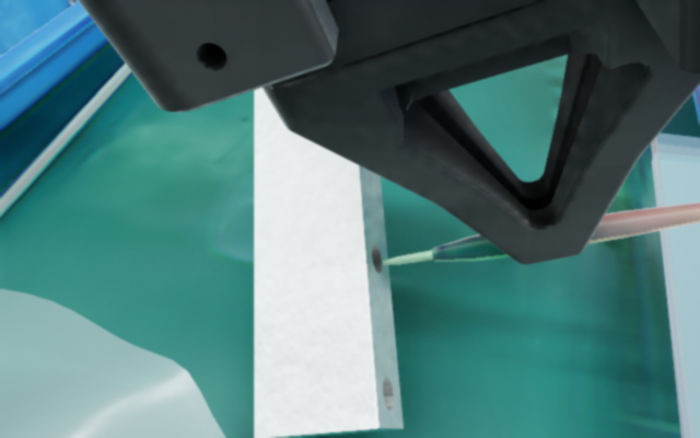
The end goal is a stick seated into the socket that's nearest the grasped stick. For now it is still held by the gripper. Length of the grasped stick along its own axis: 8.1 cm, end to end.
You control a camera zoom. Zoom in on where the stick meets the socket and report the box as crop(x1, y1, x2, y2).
crop(320, 150, 510, 340)
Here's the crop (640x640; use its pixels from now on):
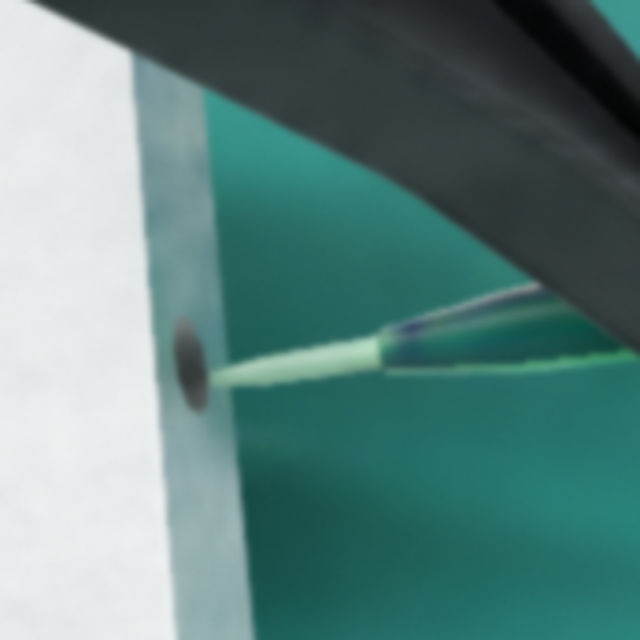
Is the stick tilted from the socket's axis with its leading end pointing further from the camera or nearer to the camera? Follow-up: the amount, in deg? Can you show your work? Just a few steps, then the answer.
If it were straight, the stick would be seen about 73° from end-on
It's seen about 75° from end-on
Its back end leans 75 - 73 = 2° further from the camera, so its leading end points nearer to the camera
Final answer: Nearer, 2°
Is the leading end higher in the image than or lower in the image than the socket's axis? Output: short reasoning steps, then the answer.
Leading end at (213,379), socket at (190,365)
Gap along the axis ≈ 2.2 mm
Pushed straight in, it lands at (185,383)
Its miss has a component of 17.7 px toward the bottom of the picture
Scale that way ≈ 13.14 px/mm
Offset = 17.7 / 13.14 = 1.3 mm
Final answer: Lower
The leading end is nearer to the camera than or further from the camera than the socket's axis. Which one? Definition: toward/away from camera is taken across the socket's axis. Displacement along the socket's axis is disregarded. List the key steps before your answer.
Leading end at (213,379), socket at (190,365)
Gap along the axis ≈ 2.2 mm
Pushed straight in, it lands at (185,383)
Its miss has a component of 8.3 px nearer to the camera
Scale that way ≈ 3.97 px/mm
Offset = 8.3 / 3.97 = 2.1 mm
Final answer: Nearer
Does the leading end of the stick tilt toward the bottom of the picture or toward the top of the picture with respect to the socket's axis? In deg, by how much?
Up, 1°
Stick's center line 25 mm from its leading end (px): (548,325)
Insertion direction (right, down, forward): [-0.92, 0.20, 0.33]
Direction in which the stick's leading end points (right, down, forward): [-0.93, 0.18, 0.31]
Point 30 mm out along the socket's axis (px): (585,292)
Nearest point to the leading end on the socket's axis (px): (217,360)
